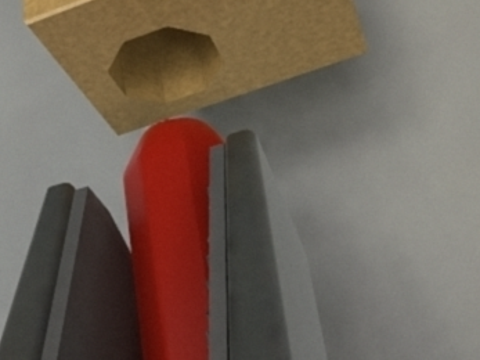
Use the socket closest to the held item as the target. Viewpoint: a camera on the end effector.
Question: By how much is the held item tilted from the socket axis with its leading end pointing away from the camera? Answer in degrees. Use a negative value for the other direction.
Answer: -6.6
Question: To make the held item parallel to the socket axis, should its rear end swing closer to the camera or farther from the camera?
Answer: Closer
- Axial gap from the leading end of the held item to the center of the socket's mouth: 14 mm
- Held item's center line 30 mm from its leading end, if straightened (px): (203, 309)
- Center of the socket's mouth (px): (166, 67)
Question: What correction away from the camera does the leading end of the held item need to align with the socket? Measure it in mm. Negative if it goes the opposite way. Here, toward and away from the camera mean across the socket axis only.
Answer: 0
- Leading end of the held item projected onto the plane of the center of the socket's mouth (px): (165, 66)
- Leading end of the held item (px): (176, 134)
